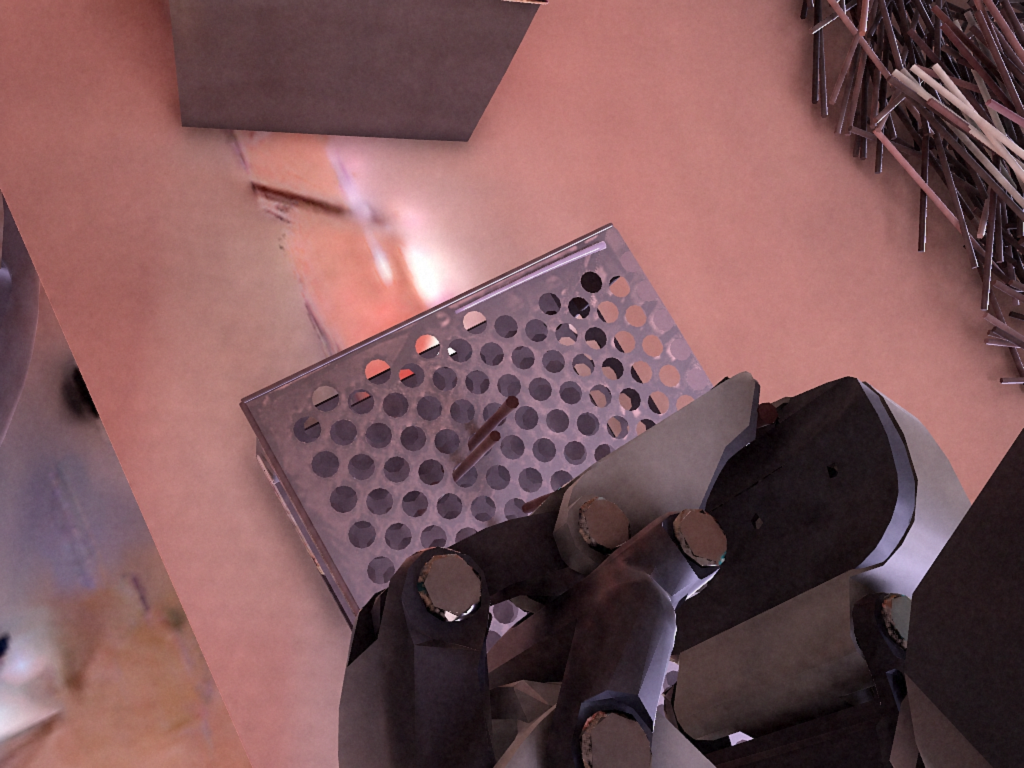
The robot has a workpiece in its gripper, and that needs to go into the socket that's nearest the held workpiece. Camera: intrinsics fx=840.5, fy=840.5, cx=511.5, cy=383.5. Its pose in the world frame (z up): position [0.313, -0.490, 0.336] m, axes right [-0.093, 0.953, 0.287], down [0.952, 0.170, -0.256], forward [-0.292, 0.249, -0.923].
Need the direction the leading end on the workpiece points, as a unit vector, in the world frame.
[0.02, -0.03, -1.00]

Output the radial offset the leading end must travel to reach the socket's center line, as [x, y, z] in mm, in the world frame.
[-1.8, 2.4, 0.0]

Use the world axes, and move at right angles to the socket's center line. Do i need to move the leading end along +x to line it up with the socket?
no

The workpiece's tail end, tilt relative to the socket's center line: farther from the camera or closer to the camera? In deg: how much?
farther, 2 degrees

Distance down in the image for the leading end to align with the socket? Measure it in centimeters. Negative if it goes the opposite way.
0.0

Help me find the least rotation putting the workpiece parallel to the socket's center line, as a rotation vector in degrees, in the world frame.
[2, 1, 0]

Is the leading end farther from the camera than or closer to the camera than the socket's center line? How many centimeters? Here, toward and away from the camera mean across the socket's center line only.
closer, 0.3 cm

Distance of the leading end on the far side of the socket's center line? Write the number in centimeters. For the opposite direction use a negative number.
-0.3

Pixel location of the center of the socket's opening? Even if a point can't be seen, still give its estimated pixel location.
x=516, y=511

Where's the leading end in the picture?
x=527, y=508

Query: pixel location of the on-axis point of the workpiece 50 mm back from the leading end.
x=597, y=480

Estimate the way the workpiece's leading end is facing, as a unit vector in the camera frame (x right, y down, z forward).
[-0.31, 0.27, 0.91]

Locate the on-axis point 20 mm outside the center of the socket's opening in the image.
x=536, y=503

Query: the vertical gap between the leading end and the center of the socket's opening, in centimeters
1.9 cm

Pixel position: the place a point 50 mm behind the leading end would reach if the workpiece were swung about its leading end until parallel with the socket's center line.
x=591, y=483

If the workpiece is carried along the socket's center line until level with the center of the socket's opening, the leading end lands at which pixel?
x=508, y=515

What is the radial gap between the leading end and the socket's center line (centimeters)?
0.3 cm
